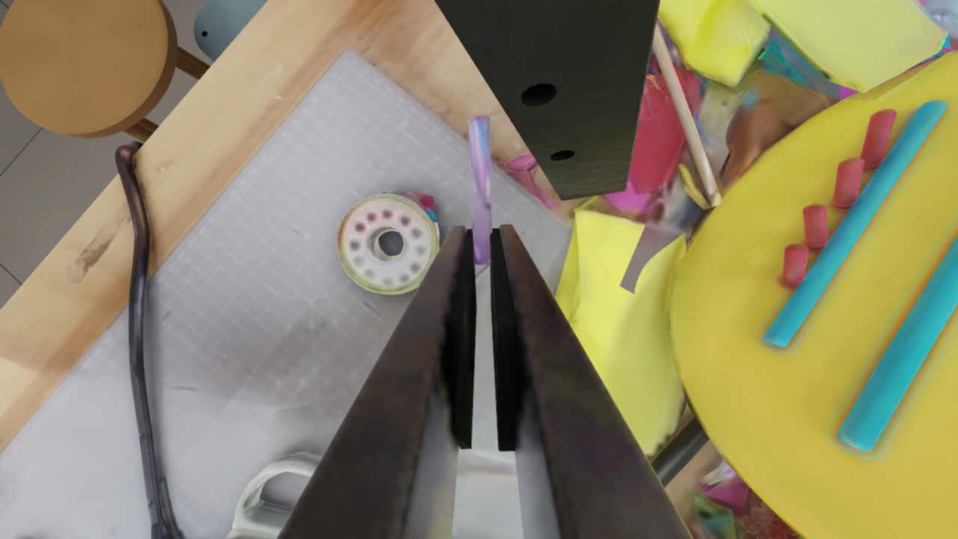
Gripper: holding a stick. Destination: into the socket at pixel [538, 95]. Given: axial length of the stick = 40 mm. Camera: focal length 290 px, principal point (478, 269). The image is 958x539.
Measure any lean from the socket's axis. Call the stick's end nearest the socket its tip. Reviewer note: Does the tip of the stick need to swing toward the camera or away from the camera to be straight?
The tip needs to swing 11° away from the camera.

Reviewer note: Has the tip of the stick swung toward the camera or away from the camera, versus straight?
The tip has swung 11° toward the camera.

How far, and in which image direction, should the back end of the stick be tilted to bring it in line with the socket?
2° to the right

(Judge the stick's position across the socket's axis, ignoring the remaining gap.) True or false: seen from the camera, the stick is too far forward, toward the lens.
False

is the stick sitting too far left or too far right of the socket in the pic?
too far left

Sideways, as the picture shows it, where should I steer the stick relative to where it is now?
Further right
